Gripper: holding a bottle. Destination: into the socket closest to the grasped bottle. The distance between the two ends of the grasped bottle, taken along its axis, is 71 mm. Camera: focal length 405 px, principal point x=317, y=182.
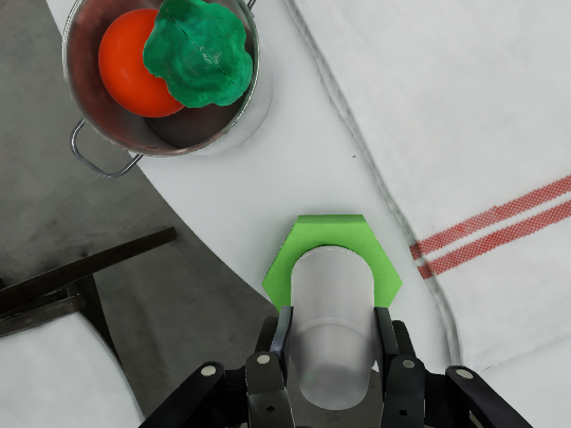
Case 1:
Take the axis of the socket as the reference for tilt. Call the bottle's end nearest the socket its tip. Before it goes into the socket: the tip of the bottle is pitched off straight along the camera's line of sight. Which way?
Toward the lens

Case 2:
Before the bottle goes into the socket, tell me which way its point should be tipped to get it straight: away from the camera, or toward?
Away

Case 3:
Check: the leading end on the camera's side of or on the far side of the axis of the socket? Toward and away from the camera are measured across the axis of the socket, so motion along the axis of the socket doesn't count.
camera's side

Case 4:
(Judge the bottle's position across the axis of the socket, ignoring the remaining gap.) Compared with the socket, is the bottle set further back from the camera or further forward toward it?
Further forward

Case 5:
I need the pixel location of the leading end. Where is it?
x=332, y=281

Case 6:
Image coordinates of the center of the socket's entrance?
x=331, y=283

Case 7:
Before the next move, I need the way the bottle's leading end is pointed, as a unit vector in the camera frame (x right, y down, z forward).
[0.03, -0.32, 0.95]

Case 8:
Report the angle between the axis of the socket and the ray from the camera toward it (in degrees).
18°

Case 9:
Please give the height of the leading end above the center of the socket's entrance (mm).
7.4 mm

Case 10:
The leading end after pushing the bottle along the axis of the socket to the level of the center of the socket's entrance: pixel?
x=332, y=277

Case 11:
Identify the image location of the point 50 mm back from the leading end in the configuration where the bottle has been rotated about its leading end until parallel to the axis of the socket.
x=333, y=317

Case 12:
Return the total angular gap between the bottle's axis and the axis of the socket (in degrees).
15°
